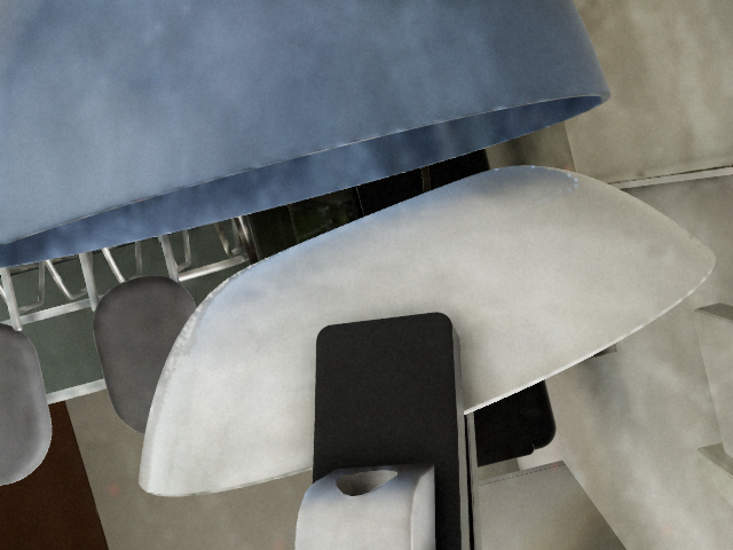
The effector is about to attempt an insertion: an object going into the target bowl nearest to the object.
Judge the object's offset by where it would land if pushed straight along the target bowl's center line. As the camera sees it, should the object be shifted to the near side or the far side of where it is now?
the far side
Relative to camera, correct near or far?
Far
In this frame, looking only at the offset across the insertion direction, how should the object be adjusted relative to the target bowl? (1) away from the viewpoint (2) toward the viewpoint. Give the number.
1
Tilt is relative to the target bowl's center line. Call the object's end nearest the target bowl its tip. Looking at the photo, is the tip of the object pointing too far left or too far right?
It's pointing too far left.
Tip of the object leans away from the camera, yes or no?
Yes
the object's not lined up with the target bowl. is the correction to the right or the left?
to the left
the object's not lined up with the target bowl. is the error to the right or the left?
to the right
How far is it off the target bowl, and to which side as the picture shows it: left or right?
16 mm to the right
